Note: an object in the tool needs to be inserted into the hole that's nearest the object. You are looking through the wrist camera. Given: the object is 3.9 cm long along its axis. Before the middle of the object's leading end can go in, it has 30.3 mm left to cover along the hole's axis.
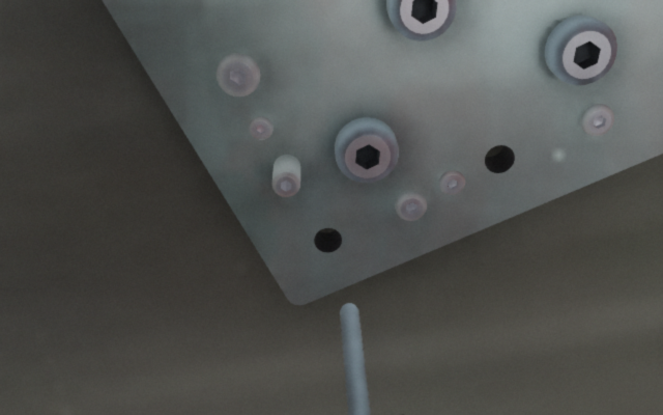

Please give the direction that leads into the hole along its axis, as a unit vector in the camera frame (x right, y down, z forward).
[-0.03, -0.44, 0.90]

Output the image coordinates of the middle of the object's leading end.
(349, 309)

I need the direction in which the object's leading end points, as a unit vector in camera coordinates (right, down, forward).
[-0.04, -0.46, 0.89]

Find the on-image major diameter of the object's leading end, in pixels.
20

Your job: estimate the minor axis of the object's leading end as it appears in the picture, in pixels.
16

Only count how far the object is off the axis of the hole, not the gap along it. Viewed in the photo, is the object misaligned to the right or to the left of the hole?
Right

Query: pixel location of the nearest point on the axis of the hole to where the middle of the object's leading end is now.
(332, 322)

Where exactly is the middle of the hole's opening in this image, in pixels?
(328, 240)

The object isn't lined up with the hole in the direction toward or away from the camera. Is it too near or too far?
Too near

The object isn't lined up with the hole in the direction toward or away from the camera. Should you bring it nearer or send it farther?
Farther

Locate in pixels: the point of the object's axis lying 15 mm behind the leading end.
(354, 365)

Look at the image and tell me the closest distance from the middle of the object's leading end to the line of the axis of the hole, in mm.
3.8
